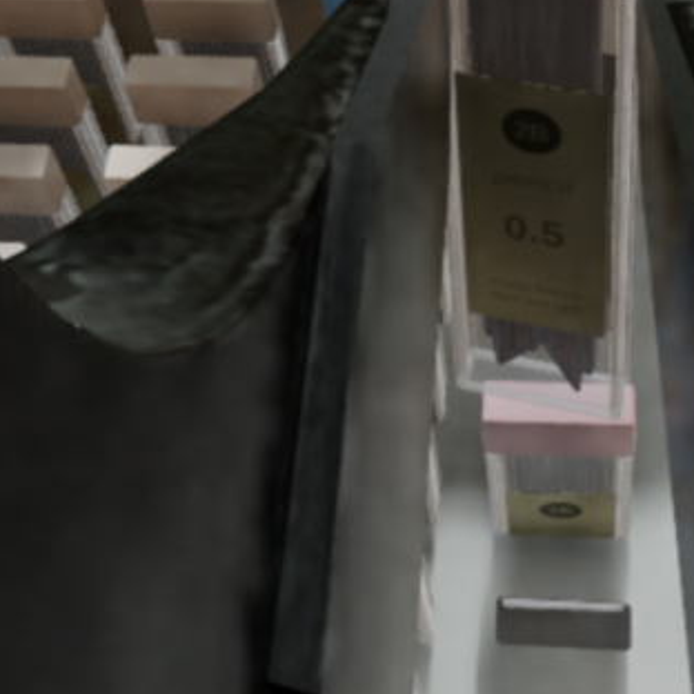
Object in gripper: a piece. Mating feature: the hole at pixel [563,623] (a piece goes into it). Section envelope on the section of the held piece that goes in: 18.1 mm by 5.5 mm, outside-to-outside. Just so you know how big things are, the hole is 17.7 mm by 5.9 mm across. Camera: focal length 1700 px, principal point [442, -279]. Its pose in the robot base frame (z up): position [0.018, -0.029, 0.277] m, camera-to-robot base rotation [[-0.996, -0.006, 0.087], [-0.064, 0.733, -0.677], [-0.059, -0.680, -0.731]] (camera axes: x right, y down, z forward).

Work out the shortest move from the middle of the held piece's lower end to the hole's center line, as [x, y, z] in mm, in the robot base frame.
[-1.9, 7.6, 0.0]
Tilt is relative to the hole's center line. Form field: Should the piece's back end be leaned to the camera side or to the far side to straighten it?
The back end should be leaned 11.6° to the camera side.
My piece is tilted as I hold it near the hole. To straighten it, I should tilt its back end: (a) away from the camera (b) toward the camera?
b
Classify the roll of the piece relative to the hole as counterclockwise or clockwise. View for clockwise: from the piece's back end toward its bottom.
clockwise
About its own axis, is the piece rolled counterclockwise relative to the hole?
no
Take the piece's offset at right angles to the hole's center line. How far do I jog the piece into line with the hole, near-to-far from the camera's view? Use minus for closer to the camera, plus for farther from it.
-7.7 mm
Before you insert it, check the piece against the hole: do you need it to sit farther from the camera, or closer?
Closer
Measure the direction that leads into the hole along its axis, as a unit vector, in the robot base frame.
[0.00, 0.00, -1.00]
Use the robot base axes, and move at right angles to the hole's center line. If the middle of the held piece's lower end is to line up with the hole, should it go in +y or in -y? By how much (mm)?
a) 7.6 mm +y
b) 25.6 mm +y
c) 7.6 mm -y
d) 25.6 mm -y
a
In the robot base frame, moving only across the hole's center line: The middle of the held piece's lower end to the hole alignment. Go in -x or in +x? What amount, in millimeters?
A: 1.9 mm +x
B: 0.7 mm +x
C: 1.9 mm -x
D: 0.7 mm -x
C
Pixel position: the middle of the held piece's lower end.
[542, 385]
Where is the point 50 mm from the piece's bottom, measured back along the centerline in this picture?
[536, 62]
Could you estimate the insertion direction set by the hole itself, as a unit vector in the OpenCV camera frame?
[0.06, 0.68, 0.73]
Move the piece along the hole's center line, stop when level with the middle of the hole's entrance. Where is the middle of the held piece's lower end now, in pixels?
[549, 560]
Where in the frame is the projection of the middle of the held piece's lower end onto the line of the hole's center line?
[559, 458]
